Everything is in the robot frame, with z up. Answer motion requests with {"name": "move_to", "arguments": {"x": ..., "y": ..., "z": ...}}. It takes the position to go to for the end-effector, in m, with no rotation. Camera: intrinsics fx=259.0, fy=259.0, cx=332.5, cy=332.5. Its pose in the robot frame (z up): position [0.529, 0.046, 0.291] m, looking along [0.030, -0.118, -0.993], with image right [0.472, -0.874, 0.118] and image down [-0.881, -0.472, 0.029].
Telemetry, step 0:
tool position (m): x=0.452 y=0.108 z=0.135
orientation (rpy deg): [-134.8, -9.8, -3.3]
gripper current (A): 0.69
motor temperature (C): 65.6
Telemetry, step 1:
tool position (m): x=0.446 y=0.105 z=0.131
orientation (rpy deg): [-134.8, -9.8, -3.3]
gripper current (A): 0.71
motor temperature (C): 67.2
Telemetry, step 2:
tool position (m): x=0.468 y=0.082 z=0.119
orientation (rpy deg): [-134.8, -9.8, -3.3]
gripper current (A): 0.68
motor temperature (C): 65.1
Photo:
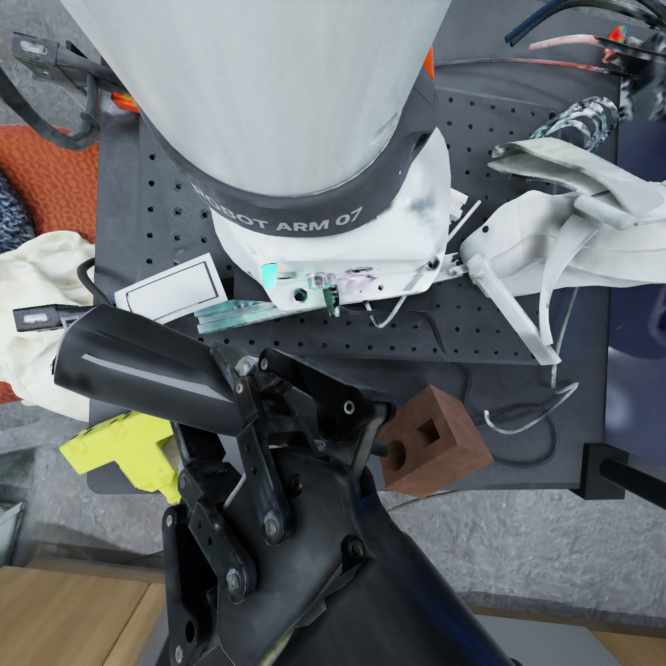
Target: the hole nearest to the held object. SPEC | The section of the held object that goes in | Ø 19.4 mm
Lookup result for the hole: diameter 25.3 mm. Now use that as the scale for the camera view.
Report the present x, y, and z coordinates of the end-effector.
x=0.468 y=0.082 z=0.119

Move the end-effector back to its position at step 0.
{"name": "move_to", "arguments": {"x": 0.452, "y": 0.108, "z": 0.135}}

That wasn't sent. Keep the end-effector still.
{"name": "move_to", "arguments": {"x": 0.468, "y": 0.082, "z": 0.119}}

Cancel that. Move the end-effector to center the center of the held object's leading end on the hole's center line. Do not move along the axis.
{"name": "move_to", "arguments": {"x": 0.467, "y": 0.083, "z": 0.116}}
